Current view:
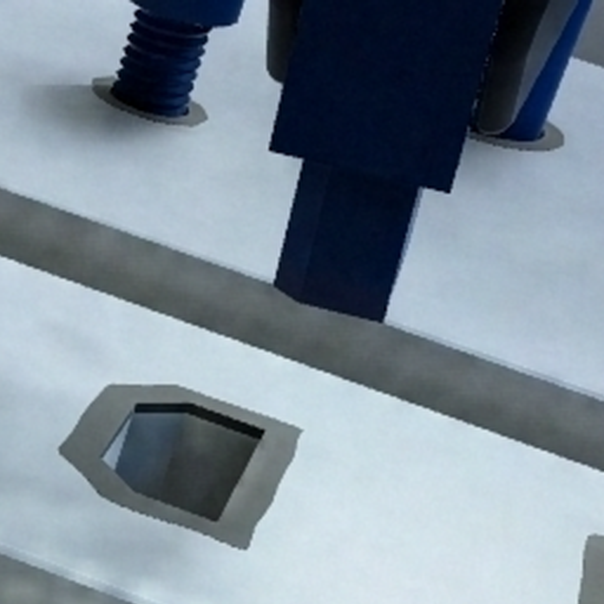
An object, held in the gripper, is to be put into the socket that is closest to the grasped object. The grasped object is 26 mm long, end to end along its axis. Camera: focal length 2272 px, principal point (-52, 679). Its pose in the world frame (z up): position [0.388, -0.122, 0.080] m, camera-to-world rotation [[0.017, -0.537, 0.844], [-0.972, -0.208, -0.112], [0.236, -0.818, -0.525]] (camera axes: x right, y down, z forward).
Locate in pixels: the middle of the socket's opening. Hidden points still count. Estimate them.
(182, 453)
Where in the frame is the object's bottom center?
(340, 270)
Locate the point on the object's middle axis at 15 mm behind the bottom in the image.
(393, 63)
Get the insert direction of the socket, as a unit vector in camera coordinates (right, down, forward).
[-0.24, 0.82, 0.52]
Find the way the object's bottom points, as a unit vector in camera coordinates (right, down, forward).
[-0.15, 0.84, 0.52]
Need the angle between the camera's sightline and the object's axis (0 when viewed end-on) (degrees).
71°
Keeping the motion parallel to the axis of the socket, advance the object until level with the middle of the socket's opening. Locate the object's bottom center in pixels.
(266, 478)
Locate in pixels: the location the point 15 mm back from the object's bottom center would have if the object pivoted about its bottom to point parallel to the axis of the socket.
(413, 68)
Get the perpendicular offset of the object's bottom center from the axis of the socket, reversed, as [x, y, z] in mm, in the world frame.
[1.1, 6.5, 0.0]
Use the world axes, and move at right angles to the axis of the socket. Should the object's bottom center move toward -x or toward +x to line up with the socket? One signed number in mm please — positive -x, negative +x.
-1.1
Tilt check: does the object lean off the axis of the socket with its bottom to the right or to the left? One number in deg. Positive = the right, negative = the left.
5
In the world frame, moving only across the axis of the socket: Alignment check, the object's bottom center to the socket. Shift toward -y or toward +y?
+y
